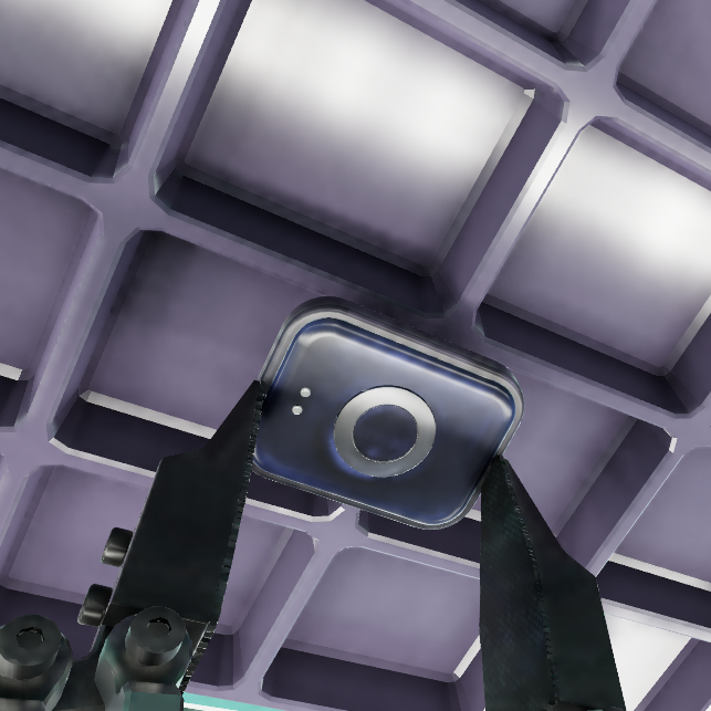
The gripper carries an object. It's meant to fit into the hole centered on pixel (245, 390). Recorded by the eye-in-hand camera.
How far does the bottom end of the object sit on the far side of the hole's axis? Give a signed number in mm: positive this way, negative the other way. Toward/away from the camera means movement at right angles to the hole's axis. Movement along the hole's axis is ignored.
-4.0

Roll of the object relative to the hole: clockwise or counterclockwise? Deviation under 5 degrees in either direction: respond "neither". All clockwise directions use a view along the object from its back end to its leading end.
neither

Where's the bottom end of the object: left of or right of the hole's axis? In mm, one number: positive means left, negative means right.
-28.2

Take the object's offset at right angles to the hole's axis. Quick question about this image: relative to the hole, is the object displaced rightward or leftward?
It's displaced rightward.

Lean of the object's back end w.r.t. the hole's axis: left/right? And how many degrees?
2 degrees left

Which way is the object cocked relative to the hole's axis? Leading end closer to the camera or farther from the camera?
Farther

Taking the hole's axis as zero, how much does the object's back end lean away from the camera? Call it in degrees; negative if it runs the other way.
-6

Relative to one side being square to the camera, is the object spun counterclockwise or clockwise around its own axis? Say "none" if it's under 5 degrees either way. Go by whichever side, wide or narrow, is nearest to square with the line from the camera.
Clockwise

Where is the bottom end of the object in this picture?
[381, 408]

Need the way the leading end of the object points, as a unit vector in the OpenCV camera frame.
[-0.18, -0.35, 0.92]

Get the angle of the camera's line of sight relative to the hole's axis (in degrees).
32

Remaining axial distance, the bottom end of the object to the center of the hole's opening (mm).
17.0 mm

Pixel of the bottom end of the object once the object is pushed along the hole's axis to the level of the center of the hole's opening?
[374, 367]

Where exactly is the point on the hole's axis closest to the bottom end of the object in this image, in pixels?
[241, 435]
